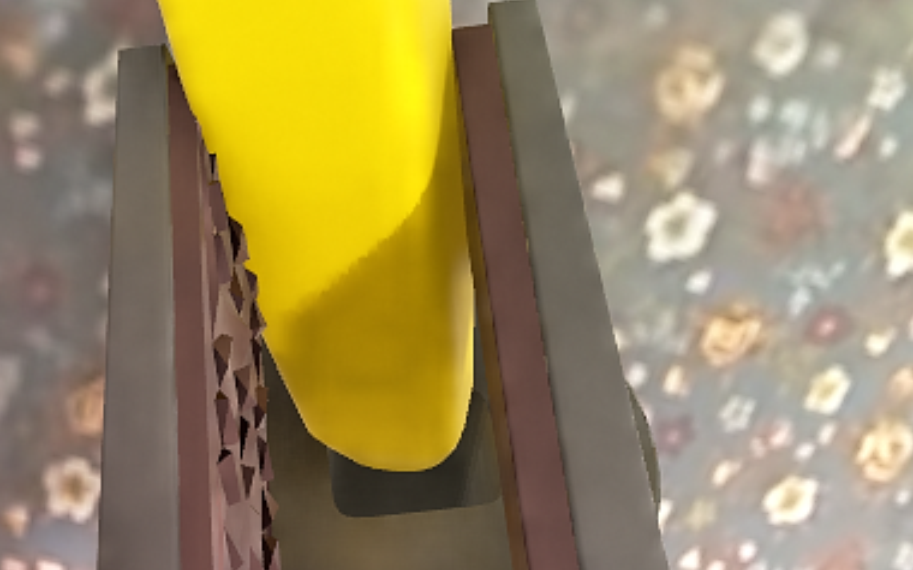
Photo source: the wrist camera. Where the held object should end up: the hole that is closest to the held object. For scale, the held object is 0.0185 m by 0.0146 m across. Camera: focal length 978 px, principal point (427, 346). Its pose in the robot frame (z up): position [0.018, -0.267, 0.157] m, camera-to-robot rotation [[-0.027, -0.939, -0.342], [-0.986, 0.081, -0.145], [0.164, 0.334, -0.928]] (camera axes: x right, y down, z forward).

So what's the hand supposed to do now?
Swing the held object's back end 9° right and 3° towards the camera, pivoting on its leading end. Turn it 19° counterclockwise, as seen from its back end. Shift the held object 2.0 mm right and 0.8 mm away from the camera. Then guide it straight in.

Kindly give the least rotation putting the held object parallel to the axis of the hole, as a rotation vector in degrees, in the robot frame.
[5, -5, -7]

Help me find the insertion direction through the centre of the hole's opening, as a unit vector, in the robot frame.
[-0.82, 0.00, -0.57]

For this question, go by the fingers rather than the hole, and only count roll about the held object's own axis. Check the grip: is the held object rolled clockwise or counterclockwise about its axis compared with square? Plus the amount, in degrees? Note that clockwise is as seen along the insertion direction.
clockwise, 16°

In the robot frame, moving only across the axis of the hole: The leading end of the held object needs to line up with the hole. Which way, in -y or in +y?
-y

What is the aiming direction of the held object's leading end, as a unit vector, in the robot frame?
[-0.86, -0.15, -0.49]
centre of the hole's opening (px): (413, 450)
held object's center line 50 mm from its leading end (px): (321, 48)
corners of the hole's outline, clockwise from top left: (322, 400), (483, 386), (508, 502), (335, 521)
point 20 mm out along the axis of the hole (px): (424, 351)
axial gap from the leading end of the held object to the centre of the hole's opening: 5.0 mm
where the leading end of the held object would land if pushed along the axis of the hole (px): (395, 454)
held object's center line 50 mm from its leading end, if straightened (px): (430, 73)
